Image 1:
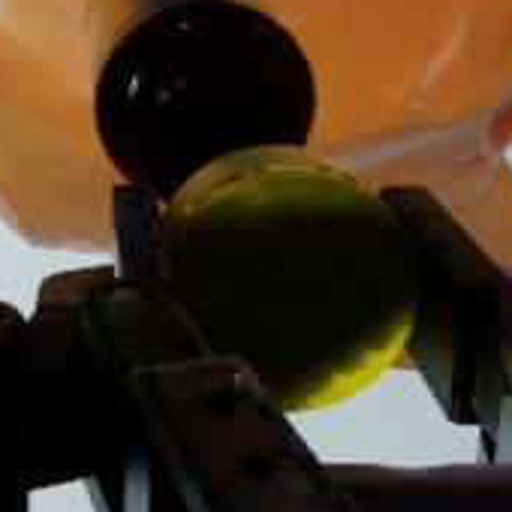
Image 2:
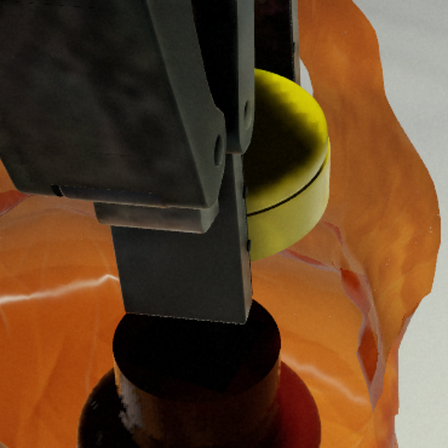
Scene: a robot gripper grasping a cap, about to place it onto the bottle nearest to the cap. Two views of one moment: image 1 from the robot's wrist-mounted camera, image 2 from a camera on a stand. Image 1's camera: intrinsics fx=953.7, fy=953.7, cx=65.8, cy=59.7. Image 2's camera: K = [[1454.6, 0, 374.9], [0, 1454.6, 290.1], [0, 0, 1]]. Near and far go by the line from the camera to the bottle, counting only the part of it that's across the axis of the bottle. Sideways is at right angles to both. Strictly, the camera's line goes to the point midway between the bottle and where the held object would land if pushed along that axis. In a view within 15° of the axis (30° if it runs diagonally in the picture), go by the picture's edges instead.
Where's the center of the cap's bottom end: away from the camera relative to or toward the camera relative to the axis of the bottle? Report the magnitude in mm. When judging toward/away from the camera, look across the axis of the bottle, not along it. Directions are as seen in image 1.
Away, 4.8 mm
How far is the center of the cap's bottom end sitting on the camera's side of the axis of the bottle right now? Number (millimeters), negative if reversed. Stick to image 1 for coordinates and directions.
-4.8
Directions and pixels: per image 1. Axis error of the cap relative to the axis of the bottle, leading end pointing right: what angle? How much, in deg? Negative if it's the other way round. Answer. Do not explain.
-1
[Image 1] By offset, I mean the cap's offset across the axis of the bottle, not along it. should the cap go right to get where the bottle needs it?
no
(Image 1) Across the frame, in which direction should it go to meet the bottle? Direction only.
left
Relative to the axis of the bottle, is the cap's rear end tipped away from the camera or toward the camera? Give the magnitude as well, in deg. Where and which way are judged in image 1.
Toward, 4°
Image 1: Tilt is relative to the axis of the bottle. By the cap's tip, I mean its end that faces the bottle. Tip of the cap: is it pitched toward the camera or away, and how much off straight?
Away, 4°
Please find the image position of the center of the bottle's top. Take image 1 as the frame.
x=222, y=150
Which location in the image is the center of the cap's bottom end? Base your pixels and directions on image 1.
x=270, y=258
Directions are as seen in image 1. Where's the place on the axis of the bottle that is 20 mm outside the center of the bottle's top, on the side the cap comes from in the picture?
x=240, y=193
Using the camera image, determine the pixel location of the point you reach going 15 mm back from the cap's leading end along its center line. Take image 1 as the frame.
x=291, y=302
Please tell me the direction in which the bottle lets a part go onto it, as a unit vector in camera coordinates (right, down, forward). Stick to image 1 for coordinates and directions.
[0.00, -0.30, 0.95]
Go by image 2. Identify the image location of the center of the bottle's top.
x=197, y=341
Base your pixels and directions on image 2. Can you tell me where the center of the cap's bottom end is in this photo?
x=218, y=193
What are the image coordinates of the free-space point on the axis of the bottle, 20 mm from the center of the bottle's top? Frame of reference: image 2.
x=194, y=265
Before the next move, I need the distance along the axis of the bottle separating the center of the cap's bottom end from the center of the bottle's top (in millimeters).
36.0 mm
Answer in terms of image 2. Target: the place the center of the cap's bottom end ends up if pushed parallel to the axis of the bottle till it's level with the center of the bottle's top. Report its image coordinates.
x=220, y=335
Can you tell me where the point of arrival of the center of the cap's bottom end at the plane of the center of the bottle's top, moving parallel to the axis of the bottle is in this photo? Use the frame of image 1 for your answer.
x=234, y=169
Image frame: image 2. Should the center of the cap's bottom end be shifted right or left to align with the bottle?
Left
